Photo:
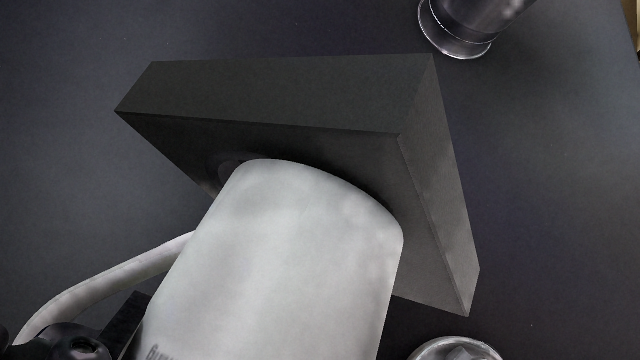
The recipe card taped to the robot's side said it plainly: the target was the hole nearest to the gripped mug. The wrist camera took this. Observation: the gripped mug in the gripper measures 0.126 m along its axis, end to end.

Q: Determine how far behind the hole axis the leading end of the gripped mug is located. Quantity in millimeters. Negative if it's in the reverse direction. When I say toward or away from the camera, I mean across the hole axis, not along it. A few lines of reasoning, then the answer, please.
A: Leading end at [318, 209], hole at [292, 208]
Gap along the axis ≈ 3.4 mm
Pushed straight in, it lands at [321, 202]
Its miss has a component of 18.3 px toward the viewer
Scale that way ≈ 0.8 px/mm
Offset = 18.3 / 0.8 = 22.9 mm
=> -22.9
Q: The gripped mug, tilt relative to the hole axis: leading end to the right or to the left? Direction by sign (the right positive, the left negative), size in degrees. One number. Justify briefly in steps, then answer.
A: Leading end at [318, 209]
50 mm back along its center line: [265, 335]
If it were straight, that would be at [262, 334]
The difference has a component of 3.1 px to the right
At about 2.92 px/mm, that's 3.1 / 2.92 = 1.1 mm
Its back end leans asin(1.1 / 50) = 1° that way, so its leading end points to the left
=> -1
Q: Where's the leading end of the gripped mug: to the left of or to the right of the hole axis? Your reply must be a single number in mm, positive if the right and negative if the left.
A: 9.9
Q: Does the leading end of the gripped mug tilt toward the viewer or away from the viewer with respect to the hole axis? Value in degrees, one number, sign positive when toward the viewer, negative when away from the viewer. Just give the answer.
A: -1
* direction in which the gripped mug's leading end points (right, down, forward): [0.36, -0.84, 0.41]
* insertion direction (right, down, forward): [0.38, -0.83, 0.40]
